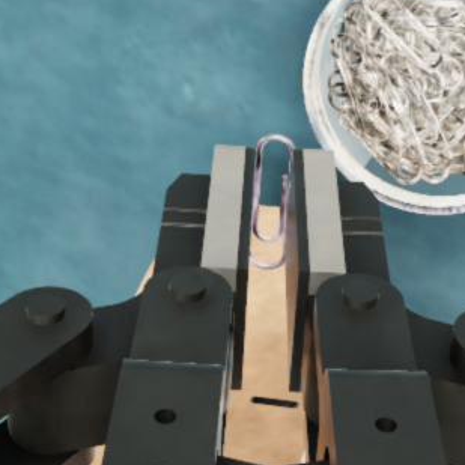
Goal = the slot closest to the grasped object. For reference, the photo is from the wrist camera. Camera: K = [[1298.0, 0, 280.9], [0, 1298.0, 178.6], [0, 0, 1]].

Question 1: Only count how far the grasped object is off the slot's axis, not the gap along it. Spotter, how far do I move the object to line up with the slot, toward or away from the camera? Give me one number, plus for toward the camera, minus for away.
+3 mm
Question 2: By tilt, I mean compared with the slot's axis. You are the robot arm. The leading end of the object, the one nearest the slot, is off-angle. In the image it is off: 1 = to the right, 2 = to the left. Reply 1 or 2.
2
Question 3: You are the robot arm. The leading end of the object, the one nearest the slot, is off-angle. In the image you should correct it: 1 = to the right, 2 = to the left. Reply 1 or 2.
1
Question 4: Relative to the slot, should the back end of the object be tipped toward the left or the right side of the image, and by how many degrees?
Toward the left side, 5.6 degrees
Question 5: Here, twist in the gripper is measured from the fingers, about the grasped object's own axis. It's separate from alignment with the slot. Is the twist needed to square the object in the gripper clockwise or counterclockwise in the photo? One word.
counterclockwise
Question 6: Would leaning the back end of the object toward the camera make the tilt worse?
Yes
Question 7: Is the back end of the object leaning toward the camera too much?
Yes
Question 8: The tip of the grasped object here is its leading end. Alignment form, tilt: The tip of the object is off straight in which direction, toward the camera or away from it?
The tip is off straight by 4.8° away from the camera.
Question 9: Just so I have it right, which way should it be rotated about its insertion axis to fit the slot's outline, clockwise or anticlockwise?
Clockwise
